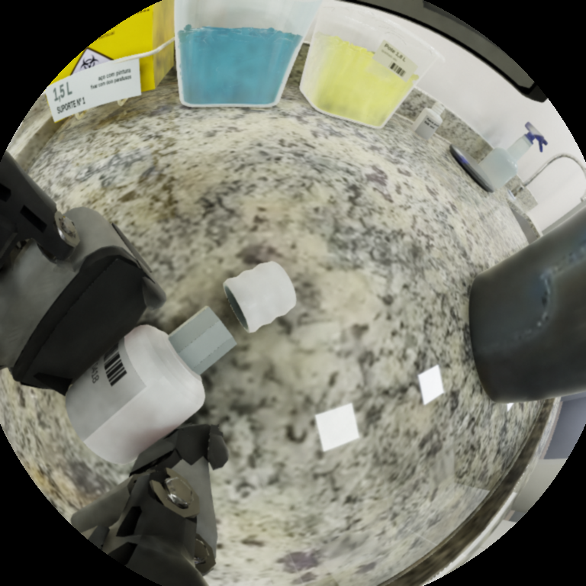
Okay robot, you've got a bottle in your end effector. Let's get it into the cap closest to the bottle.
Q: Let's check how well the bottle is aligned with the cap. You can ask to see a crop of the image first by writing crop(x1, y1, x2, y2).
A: crop(80, 200, 350, 470)
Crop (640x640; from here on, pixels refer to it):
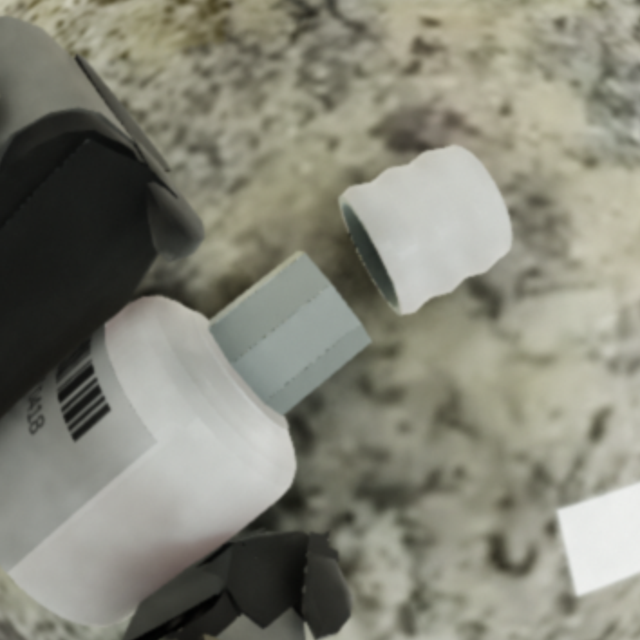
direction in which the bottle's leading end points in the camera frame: [0.70, -0.58, 0.41]

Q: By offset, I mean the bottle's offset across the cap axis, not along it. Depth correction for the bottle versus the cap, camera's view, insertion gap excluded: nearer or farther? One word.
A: farther

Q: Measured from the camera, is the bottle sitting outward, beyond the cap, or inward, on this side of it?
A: Inward
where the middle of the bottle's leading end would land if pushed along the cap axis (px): (381, 270)
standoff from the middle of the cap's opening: 8 mm
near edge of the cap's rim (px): (377, 250)

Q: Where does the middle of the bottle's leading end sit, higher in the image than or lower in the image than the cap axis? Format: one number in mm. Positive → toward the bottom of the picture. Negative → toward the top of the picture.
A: 3

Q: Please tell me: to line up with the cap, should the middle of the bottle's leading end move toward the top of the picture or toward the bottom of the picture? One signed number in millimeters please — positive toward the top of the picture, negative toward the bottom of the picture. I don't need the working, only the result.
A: 3
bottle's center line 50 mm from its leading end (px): (81, 505)
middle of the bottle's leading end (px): (334, 295)
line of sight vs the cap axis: 82°

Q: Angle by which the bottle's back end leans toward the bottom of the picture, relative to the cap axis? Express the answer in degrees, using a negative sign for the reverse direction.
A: 10

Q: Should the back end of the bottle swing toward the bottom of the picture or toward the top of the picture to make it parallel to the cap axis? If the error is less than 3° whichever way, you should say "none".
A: up
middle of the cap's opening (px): (369, 256)
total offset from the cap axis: 5 mm
